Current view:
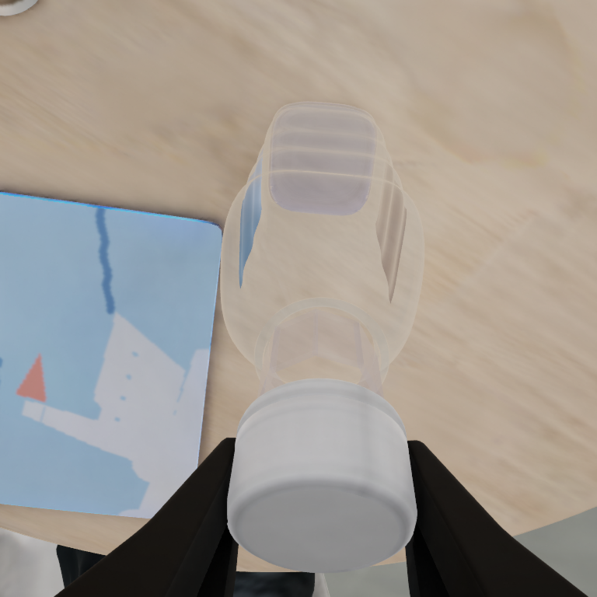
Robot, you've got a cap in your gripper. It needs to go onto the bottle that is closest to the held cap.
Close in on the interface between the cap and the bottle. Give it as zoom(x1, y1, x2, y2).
zoom(160, 230, 470, 540)
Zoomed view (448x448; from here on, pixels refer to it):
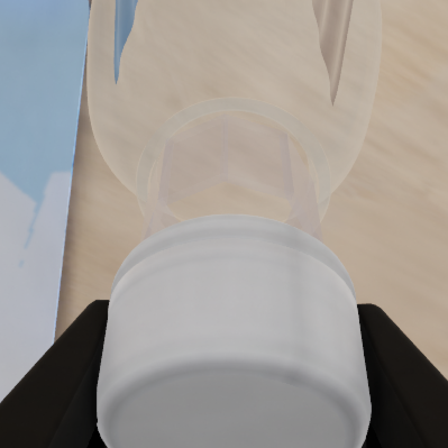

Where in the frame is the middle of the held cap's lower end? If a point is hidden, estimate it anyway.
[232, 286]

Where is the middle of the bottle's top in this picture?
[230, 250]

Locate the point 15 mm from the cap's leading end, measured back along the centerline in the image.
[231, 385]

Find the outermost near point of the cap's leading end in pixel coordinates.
[232, 206]

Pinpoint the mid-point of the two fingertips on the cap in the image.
[233, 336]

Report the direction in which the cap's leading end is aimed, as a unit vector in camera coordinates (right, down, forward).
[0.04, -0.63, 0.78]

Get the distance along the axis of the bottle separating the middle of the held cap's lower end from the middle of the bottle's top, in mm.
9

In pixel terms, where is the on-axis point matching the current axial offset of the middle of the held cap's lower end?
[230, 293]

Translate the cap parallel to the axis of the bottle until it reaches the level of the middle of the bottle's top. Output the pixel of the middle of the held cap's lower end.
[232, 243]

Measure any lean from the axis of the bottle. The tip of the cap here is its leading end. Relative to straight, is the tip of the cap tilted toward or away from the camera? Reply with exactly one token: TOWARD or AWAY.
TOWARD

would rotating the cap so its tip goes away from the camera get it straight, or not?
yes

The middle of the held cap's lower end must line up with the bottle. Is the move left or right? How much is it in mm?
0 mm

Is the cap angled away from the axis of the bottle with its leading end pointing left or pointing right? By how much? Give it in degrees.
0.6 deg right

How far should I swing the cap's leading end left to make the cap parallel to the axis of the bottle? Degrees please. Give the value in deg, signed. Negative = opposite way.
0.6

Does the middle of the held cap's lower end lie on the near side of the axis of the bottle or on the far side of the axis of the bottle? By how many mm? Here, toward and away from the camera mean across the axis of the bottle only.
1 mm to the near side

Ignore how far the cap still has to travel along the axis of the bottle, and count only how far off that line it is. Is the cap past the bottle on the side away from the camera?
No

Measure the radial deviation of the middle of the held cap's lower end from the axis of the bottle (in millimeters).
1
